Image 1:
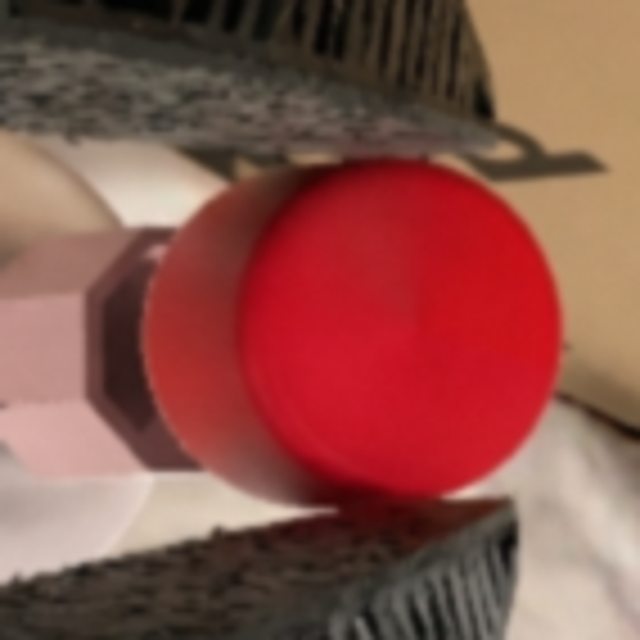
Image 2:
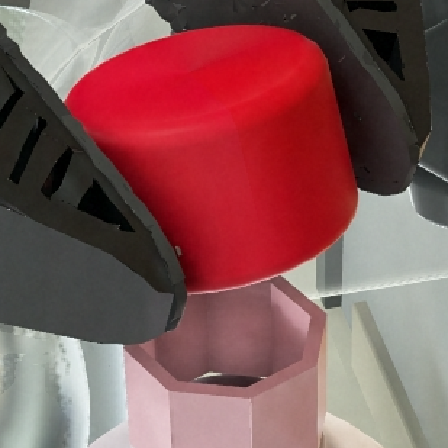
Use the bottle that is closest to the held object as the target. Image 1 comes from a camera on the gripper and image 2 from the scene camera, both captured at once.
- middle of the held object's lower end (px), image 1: [307, 338]
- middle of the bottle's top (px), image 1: [193, 348]
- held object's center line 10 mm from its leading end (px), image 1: [376, 331]
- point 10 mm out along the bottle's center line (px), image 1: [292, 340]
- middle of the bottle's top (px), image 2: [227, 330]
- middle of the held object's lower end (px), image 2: [226, 234]
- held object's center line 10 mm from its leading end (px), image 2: [203, 131]
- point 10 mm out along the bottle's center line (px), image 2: [224, 243]
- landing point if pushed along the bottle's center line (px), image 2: [230, 331]
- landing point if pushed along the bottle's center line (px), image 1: [196, 346]
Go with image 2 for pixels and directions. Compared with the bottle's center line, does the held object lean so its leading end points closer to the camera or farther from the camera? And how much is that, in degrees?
12° closer
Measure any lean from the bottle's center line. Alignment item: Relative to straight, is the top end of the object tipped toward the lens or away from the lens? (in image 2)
The top end is tipped 12° away from the lens.
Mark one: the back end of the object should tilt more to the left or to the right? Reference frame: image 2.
right
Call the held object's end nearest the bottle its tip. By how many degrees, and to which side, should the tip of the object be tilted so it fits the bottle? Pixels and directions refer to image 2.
10° to the left
